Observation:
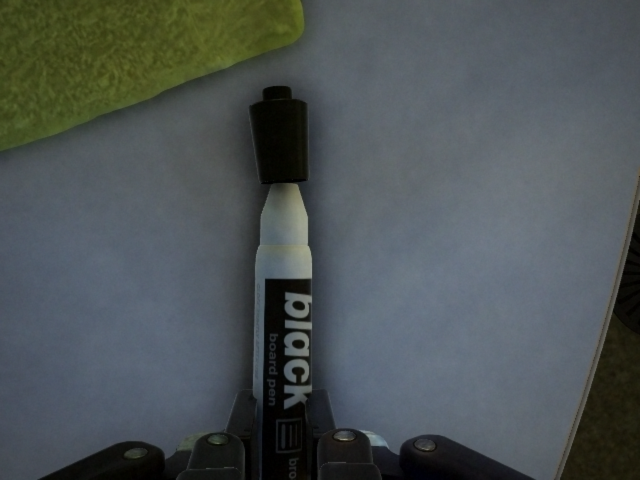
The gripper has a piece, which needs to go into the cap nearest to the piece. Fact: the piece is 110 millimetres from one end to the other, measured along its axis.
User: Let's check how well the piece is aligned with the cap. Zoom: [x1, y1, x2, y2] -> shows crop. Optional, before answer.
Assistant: [170, 140, 360, 330]
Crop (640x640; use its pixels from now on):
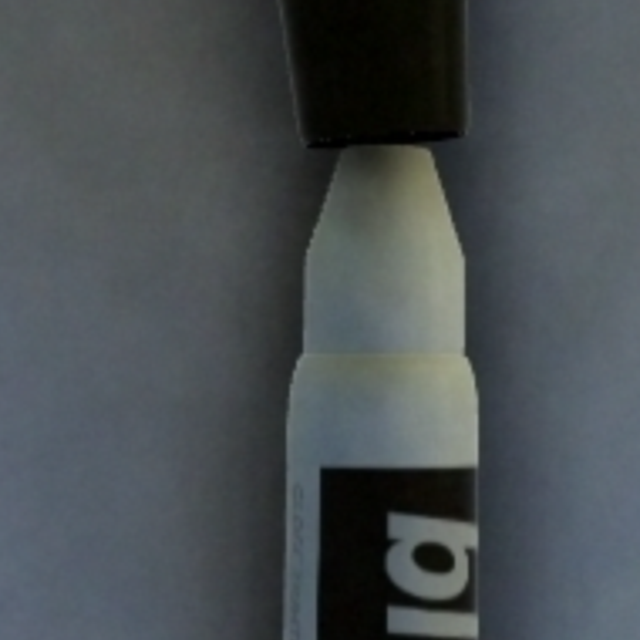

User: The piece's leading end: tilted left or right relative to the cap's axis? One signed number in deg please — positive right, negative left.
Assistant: +5

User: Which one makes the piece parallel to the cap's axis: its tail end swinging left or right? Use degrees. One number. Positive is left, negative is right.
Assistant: -5

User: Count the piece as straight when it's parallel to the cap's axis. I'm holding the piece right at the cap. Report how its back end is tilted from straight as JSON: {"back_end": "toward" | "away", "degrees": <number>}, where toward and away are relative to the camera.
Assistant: {"back_end": "toward", "degrees": 4}

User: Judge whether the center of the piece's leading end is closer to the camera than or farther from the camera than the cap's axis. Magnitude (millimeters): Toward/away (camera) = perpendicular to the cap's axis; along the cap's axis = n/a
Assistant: Unclear from this view: somewhere between 0 mm and 15 mm farther. I'd look again from closer, or from another side.
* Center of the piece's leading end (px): [386, 150]
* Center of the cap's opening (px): [385, 137]
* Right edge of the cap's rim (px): [466, 131]
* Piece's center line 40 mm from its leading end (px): [381, 592]
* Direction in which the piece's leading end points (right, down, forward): [0.01, -1.00, 0.04]
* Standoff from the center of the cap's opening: 1 mm
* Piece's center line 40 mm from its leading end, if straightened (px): [422, 586]
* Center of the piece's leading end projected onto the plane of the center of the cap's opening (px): [385, 139]
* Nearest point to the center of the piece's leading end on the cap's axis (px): [386, 149]
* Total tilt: 7 deg
